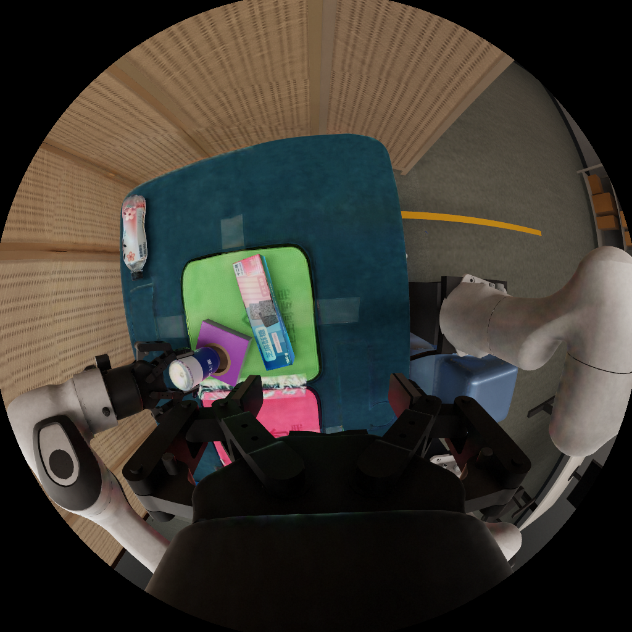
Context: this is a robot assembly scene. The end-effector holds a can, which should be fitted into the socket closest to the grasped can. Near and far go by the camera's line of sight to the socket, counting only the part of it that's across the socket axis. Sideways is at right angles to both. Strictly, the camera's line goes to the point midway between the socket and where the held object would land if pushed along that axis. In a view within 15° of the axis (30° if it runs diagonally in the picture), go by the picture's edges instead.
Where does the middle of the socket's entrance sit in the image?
(214, 359)
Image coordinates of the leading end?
(210, 358)
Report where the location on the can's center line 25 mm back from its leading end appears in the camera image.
(203, 362)
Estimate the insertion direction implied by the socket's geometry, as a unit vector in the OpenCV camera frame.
[0.00, -0.15, 0.99]
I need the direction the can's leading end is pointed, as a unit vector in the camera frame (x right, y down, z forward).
[0.13, -0.15, 0.98]
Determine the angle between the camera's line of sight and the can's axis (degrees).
40 degrees
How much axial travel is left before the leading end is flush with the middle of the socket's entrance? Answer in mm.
Unclear from this far: probably 0 to 38 mm. A closer look would settle it.
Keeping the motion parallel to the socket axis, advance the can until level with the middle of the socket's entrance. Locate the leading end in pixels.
(212, 357)
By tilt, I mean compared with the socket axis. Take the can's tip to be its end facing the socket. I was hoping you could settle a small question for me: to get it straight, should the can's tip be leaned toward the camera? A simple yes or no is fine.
No
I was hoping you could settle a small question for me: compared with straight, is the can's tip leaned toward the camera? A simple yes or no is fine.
Yes
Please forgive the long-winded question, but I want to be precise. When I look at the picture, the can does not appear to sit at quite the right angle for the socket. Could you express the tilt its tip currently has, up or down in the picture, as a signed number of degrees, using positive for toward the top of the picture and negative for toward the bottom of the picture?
-5°
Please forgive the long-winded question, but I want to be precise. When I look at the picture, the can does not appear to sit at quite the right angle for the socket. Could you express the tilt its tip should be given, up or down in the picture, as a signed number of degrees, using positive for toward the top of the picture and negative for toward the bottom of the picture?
+5°
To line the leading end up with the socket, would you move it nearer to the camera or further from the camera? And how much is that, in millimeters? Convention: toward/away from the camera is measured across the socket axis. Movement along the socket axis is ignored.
Can't tell exactly from this view: somewhere between 7.0 mm nearer and 4.0 mm further. A closer look or another angle would help.
